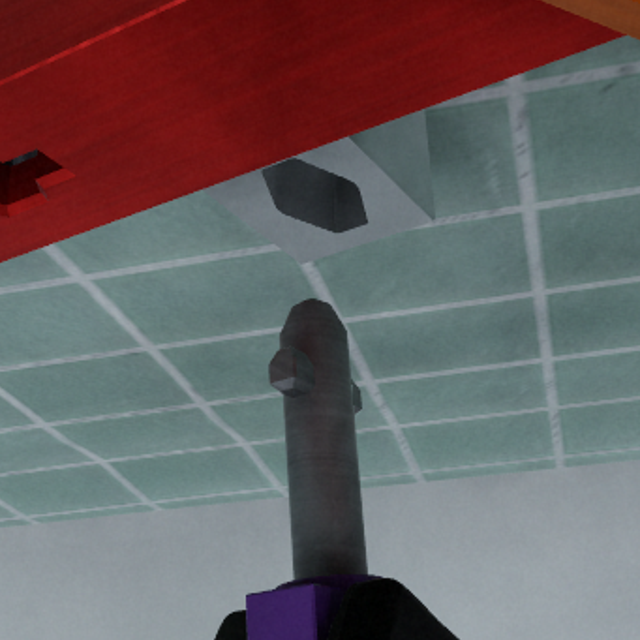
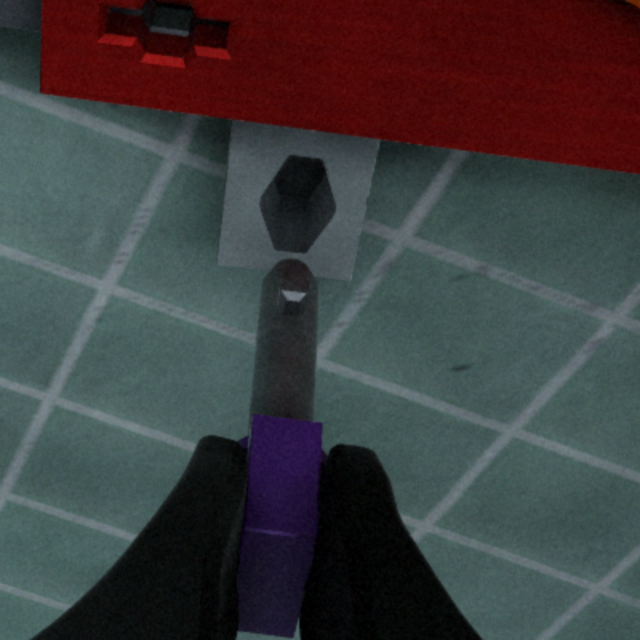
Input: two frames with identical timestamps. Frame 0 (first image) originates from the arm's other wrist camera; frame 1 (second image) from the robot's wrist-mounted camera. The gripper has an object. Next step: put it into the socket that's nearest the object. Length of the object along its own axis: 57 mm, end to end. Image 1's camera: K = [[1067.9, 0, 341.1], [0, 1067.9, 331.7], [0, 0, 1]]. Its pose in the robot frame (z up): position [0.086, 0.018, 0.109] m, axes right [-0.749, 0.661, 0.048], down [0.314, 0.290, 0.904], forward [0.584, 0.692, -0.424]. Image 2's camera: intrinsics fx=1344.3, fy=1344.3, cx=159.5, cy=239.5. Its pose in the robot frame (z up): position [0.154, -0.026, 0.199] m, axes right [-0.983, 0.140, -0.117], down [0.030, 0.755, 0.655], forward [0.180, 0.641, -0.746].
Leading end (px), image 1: x=310, y=300
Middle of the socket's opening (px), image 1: x=317, y=198
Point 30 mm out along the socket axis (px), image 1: x=325, y=395
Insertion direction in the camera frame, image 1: [-0.05, -0.90, 0.42]
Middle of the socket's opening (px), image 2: x=297, y=206
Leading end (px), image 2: x=291, y=265
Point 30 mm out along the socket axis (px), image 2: x=289, y=334
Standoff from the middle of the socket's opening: 17.0 mm
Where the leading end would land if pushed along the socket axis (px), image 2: x=296, y=196
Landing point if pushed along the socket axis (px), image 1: x=306, y=192
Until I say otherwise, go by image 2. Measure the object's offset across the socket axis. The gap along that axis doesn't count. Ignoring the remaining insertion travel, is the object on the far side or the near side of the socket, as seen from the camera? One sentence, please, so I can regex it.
It is on the near side.
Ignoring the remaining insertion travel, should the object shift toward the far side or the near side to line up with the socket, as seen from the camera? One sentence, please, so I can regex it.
It should shift toward the far side.
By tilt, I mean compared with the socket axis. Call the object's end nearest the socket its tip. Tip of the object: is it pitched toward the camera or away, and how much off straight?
Toward, 3°
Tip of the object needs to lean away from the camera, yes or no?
Yes
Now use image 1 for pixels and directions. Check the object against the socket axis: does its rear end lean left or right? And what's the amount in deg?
Right, 2 degrees
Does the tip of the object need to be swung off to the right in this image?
Yes.
